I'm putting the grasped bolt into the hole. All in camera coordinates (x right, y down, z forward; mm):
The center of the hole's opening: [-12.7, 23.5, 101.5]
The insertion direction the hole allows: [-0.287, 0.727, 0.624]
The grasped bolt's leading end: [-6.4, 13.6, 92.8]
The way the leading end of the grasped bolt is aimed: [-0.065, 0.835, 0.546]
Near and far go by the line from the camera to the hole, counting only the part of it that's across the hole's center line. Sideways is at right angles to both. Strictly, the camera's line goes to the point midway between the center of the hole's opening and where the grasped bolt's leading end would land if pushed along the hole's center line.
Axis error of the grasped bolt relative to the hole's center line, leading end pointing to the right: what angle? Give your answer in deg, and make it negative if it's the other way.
14

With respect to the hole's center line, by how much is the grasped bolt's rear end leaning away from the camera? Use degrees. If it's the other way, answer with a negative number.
5

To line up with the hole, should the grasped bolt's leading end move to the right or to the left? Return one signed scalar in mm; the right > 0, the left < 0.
-2.2
